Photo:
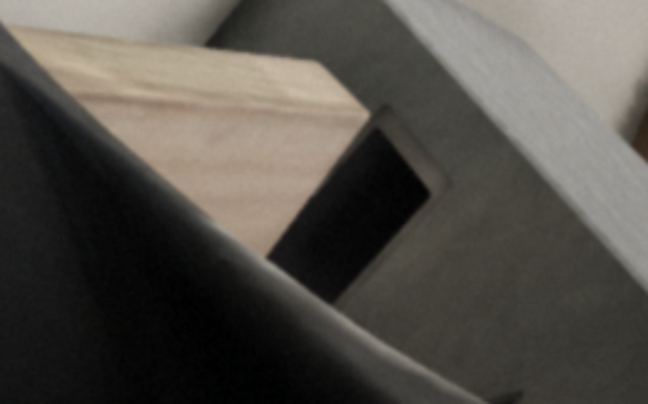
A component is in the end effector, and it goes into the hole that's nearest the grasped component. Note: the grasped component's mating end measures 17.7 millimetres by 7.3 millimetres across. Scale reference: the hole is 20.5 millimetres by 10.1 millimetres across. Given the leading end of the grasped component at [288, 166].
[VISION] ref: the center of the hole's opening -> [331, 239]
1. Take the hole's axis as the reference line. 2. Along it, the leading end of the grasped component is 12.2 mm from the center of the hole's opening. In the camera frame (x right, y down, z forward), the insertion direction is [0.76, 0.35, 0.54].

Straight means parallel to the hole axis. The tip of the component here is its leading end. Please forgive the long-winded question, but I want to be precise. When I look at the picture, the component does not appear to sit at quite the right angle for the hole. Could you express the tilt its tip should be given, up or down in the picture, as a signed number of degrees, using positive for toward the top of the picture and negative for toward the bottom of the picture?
-13.1°
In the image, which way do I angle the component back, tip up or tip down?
Tip down
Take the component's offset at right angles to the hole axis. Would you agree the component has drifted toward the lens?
Yes
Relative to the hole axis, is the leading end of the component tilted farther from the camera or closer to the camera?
Farther
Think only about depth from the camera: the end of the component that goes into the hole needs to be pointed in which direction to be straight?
Toward the camera
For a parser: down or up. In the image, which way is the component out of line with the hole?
up
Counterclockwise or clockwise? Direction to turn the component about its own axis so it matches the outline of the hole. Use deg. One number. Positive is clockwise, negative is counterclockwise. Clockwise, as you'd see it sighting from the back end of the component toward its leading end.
0.5
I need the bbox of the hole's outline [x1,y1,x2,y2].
[240, 124, 432, 356]
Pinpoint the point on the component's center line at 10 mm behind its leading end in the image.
[215, 163]
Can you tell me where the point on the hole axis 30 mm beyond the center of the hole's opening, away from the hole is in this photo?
[92, 139]
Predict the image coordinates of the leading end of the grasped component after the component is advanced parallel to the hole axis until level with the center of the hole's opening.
[378, 206]
